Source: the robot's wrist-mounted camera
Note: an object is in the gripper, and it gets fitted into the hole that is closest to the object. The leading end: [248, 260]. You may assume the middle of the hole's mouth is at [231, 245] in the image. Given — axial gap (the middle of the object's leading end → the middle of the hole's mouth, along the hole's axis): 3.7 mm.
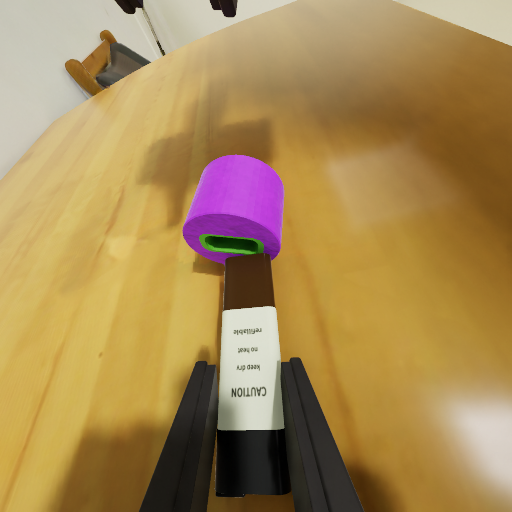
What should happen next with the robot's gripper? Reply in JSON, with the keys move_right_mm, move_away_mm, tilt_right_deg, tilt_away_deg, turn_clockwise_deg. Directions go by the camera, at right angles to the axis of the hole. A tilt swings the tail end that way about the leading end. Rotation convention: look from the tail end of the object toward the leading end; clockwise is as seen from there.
{"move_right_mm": -9.6, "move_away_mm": -5.8, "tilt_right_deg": -9, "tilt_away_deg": 3, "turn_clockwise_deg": 10}
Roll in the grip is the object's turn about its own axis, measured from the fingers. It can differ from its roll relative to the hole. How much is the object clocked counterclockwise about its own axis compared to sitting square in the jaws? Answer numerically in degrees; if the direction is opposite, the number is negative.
12
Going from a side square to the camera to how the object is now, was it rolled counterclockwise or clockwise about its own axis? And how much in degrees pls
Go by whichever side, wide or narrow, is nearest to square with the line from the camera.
11 degrees counterclockwise
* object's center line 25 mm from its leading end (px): [249, 307]
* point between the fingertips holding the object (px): [249, 385]
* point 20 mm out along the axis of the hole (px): [224, 282]
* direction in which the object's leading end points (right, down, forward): [-0.04, -0.86, 0.51]
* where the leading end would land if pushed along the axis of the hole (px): [249, 254]
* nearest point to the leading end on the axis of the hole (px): [230, 251]
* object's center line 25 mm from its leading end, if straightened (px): [241, 307]
